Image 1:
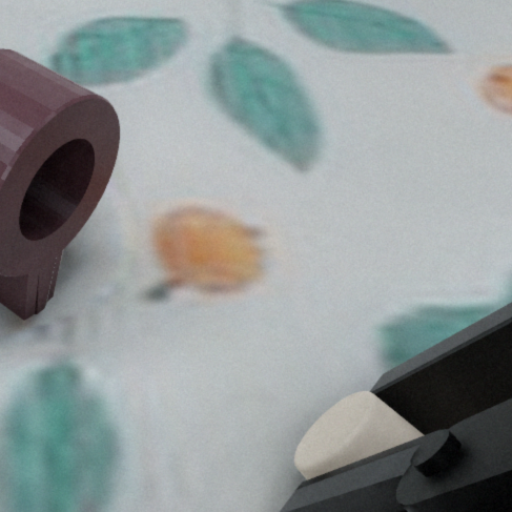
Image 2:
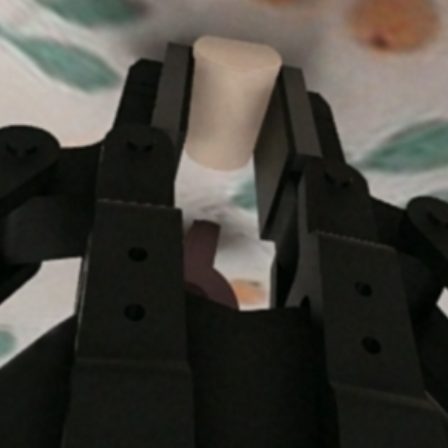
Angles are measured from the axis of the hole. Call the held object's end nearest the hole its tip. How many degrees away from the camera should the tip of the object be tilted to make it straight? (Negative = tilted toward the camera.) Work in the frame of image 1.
19°
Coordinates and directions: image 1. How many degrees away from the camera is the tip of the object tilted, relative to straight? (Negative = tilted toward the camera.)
-19°
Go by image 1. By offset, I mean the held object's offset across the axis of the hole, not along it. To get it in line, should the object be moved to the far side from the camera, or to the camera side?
To the camera side, 10.9 mm.
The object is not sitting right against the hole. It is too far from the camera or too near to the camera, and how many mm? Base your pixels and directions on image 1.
Too far from the camera, by 10.9 mm.
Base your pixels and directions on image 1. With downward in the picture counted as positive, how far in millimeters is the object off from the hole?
+8.2 mm
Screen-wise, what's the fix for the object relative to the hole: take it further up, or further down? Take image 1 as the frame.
Take it further up on the screen.
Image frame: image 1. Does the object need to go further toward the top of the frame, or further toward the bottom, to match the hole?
Further toward the top
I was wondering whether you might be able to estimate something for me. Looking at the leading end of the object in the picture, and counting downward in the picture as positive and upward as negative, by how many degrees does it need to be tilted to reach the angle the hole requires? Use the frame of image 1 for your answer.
+12°
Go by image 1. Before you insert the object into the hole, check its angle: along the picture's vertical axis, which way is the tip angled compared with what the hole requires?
Up
